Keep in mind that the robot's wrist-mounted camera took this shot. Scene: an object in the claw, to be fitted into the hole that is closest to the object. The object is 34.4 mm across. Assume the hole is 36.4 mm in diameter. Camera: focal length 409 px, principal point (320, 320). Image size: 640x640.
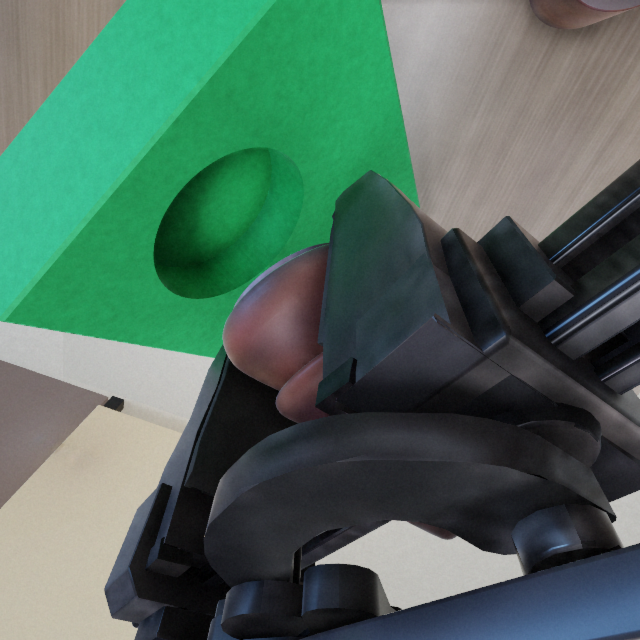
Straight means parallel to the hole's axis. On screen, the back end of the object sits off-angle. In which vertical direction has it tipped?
Down

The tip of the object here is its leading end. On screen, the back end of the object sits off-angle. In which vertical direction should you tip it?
Up

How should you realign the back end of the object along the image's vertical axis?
Tilt it up

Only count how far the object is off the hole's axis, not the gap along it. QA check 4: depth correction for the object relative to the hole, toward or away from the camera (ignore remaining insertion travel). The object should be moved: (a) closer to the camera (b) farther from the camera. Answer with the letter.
a
